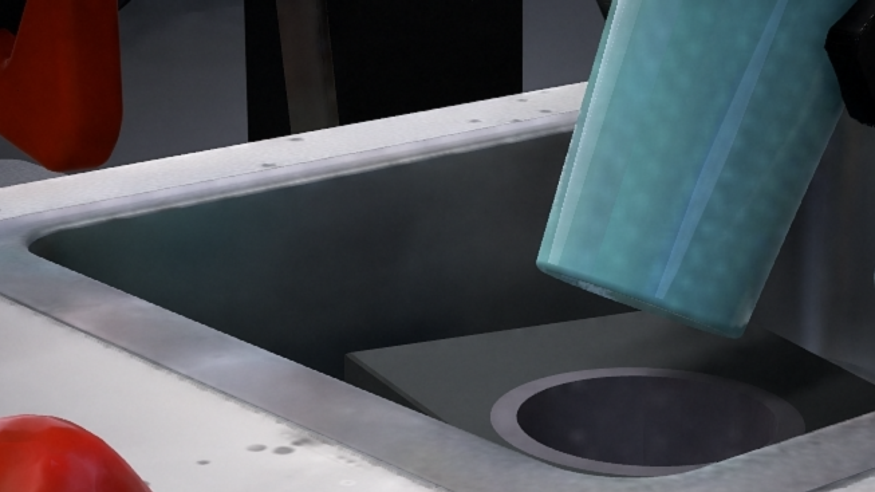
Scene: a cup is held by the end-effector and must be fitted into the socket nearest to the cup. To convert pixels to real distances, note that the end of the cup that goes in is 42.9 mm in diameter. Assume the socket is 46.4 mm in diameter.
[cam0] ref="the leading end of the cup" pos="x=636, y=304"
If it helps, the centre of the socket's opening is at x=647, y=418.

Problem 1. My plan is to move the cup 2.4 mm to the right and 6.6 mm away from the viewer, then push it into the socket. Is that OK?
Not yet. That move goes the wrong way. Swing the cup's top 18° to the left and 20° toward the viewer, pivoting on its lower end. Move the cup 2.4 mm to the right and 6.6 mm toward the viewer. Then guide it straight in.
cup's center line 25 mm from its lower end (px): x=684, y=170
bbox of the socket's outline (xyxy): [516, 376, 778, 466]
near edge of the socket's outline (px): x=645, y=466
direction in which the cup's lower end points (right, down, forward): [-0.34, 0.94, -0.02]
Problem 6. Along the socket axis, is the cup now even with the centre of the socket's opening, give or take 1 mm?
no
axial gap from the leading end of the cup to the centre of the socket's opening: 18.8 mm
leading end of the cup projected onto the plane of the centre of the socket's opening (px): x=633, y=405
